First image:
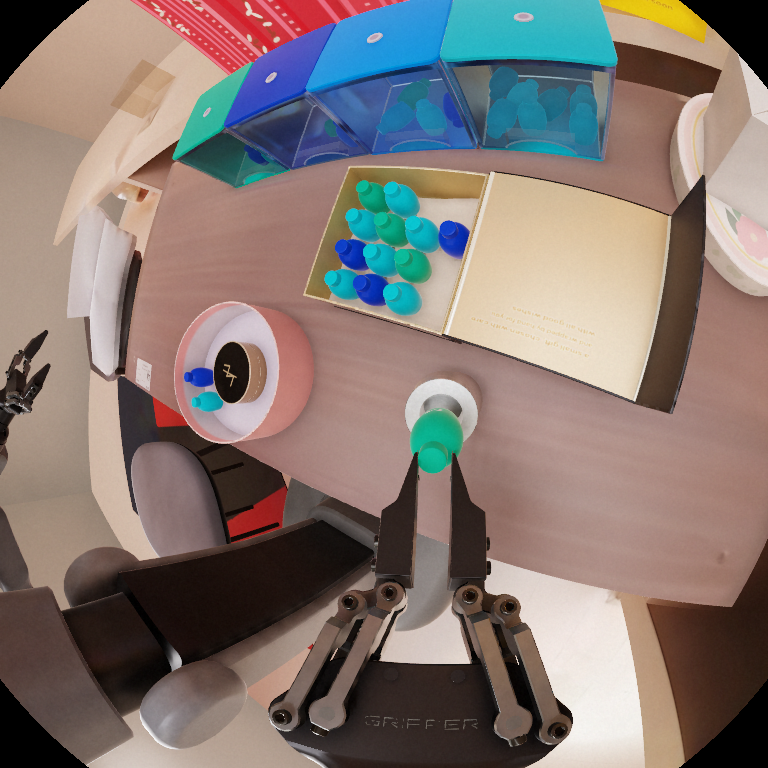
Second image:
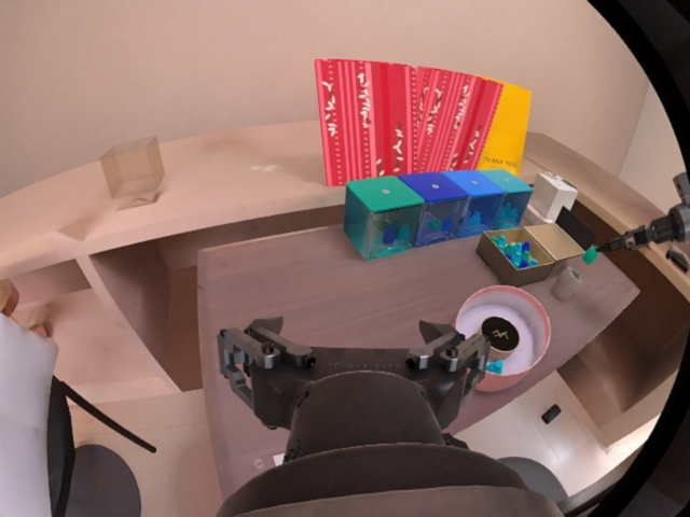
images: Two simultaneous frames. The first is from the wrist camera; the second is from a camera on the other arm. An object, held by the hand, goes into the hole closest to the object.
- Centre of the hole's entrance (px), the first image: [441, 415]
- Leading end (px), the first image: [439, 427]
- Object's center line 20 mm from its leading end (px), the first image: [436, 441]
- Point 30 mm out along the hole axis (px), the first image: [437, 430]
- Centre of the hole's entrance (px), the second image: [575, 274]
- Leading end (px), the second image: [585, 261]
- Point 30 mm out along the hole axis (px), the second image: [584, 264]
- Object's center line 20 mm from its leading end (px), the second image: [591, 254]
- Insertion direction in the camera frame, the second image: [-0.34, 0.68, 0.65]
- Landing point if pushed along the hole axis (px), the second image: [574, 272]
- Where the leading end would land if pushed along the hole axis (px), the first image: [443, 408]

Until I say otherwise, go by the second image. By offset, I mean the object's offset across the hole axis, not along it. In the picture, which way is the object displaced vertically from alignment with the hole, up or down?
Up

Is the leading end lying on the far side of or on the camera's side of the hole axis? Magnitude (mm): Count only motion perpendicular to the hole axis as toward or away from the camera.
1 mm to the far side

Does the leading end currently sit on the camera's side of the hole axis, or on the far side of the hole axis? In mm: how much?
1 mm to the far side

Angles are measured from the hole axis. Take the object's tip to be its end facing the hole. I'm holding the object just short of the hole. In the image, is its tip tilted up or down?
Up

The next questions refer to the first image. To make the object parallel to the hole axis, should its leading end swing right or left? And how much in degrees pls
0 degrees
